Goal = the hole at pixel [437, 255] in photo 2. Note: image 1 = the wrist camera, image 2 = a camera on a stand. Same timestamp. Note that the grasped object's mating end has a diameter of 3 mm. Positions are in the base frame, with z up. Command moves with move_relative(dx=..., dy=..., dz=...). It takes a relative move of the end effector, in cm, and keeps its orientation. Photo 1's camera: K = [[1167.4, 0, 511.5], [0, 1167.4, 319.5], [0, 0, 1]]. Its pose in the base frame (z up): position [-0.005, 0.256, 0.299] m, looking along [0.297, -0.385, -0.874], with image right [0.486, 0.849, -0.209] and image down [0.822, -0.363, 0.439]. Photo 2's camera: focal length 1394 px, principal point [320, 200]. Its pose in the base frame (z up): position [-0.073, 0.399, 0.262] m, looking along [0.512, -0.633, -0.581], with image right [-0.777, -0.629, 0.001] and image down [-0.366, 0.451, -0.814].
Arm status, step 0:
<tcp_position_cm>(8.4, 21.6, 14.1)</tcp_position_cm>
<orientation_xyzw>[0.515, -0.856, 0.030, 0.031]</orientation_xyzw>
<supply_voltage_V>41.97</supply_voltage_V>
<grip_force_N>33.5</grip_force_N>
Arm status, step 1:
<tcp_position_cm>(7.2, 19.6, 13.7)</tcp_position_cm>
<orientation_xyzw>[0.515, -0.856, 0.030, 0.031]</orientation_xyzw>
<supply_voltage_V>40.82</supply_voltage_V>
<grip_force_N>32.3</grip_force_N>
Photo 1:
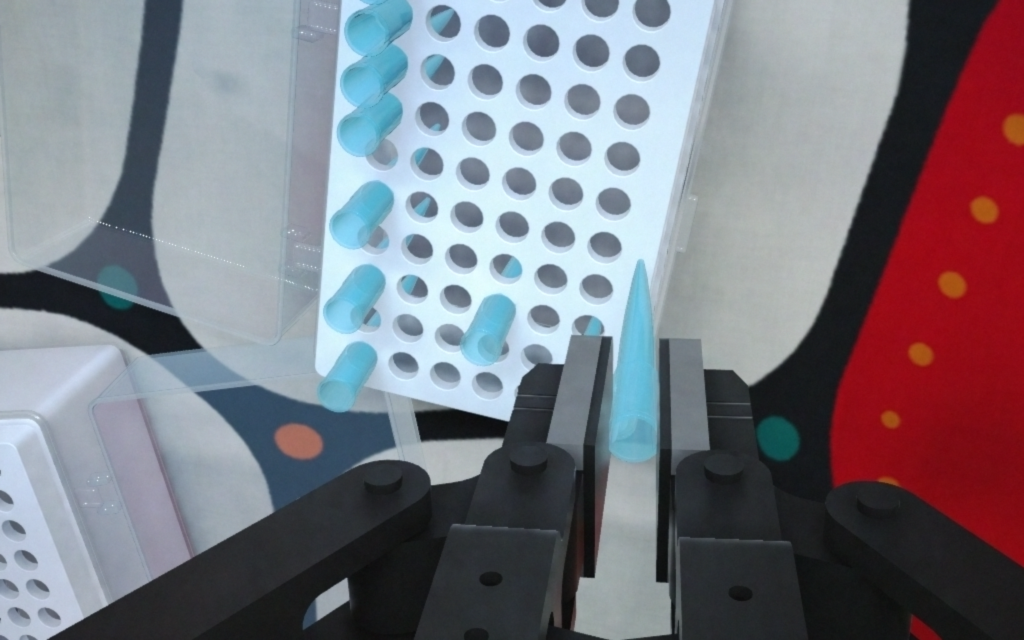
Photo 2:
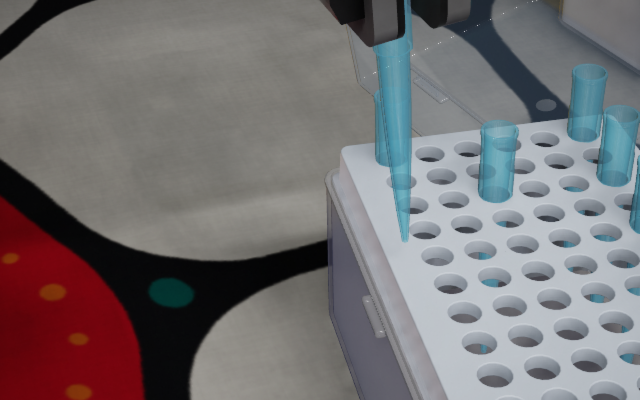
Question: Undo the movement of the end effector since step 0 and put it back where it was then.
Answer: move_relative(dx=1.2, dy=2.0, dz=0.4)
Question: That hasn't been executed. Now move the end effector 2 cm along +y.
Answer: move_relative(dx=0.0, dy=2.0, dz=0.0)
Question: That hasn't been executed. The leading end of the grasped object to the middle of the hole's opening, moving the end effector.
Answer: move_relative(dx=-0.4, dy=-0.8, dz=-0.7)
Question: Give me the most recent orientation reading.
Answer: [0.515, -0.856, 0.030, 0.031]
